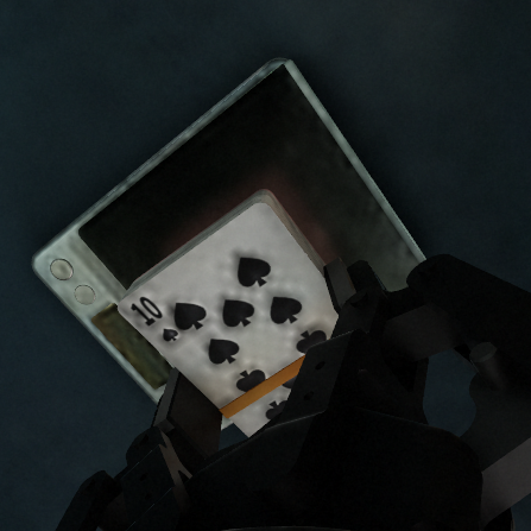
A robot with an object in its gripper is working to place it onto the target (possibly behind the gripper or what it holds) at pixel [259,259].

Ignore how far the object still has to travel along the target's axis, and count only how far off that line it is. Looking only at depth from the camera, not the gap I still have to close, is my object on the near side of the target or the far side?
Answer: It's on the far side.

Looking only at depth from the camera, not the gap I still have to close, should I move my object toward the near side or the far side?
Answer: Toward the near side.

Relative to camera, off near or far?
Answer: Far

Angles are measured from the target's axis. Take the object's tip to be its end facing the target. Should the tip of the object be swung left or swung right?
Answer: It should be swung right.

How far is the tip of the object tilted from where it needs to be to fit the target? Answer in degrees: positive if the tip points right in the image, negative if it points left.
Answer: -8°

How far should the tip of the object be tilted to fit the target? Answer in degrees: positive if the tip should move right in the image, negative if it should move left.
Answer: +8°

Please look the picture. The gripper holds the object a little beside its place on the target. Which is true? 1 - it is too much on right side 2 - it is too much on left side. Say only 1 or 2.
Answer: 1

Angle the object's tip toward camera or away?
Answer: away
